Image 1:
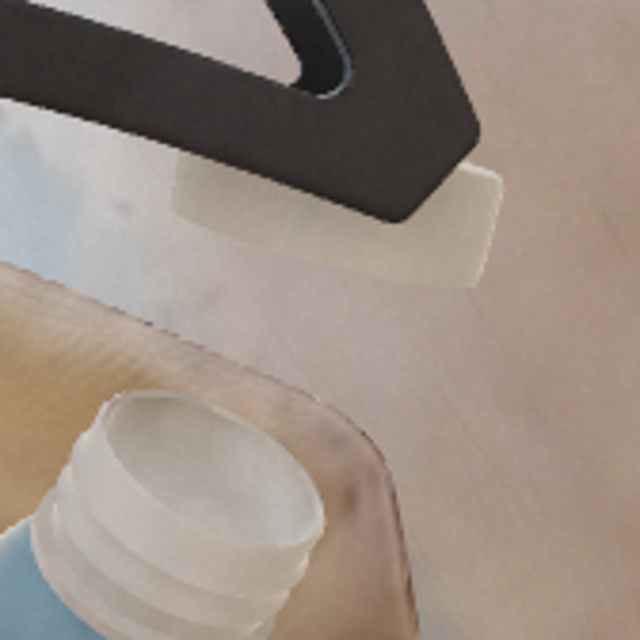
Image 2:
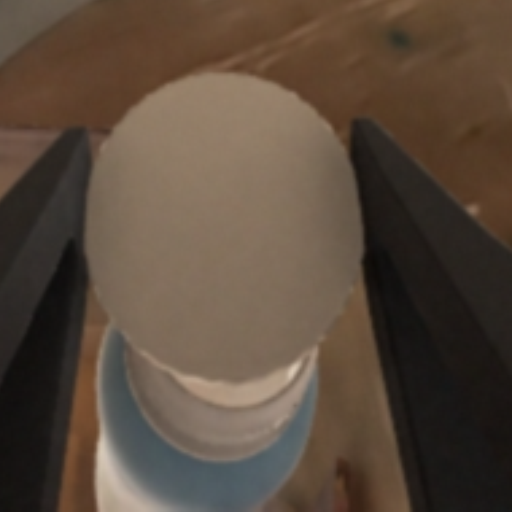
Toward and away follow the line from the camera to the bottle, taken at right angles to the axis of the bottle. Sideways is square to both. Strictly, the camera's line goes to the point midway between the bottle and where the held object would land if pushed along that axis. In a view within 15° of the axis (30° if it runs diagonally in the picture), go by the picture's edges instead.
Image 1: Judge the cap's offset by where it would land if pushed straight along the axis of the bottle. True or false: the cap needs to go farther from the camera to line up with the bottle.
False
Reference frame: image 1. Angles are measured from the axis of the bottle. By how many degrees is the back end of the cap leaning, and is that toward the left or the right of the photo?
15°, toward the left.
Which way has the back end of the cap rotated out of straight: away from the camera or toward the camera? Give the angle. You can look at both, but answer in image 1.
Away from the camera, 6°
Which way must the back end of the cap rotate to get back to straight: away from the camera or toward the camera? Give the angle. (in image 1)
Toward the camera, 6°
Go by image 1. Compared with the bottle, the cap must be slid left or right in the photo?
Right
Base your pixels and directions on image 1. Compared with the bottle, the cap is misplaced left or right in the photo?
Left
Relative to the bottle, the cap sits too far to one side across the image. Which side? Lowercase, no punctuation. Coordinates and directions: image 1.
left
